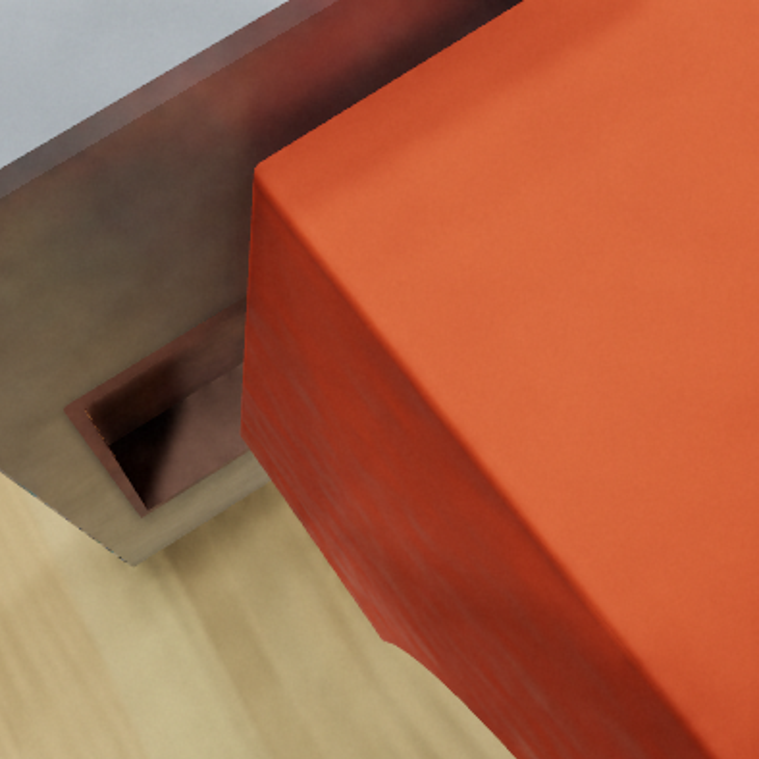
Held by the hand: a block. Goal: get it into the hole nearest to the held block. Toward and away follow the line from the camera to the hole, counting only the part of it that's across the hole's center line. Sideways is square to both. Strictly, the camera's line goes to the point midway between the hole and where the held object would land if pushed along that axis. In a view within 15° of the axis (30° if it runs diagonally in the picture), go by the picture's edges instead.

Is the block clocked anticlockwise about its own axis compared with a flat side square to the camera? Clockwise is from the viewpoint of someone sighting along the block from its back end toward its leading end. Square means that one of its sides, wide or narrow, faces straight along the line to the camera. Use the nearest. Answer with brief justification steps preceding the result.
Across its leading end, its midline runs from (241, 351) to (514, 178)
Square to the camera, that would run from (250, 365) to (525, 149)
So it's rolled about 23° clockwise
Answer: no

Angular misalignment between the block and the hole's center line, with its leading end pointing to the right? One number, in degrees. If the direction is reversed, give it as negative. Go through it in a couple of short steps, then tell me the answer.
Leading end at (379, 263)
50 mm back along its center line: (711, 671)
If it were straight, that would be at (702, 675)
The difference has a component of 9.1 px to the right
At about 11.35 px/mm, that's 9.1 / 11.35 = 0.8 mm
Its back end leans asin(0.8 / 50) = 1° that way, so its leading end points to the left
Answer: -1

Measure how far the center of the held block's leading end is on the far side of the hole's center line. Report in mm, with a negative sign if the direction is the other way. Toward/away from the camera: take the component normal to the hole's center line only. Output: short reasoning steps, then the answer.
Leading end at (379, 263), hole at (234, 406)
Gap along the axis ≈ 2.2 mm
Pushed straight in, it lands at (368, 248)
Its miss has a component of 50.8 px nearer to the camera
Scale that way ≈ 1.85 px/mm
Offset = 50.8 / 1.85 = 27.5 mm
Answer: -27.5
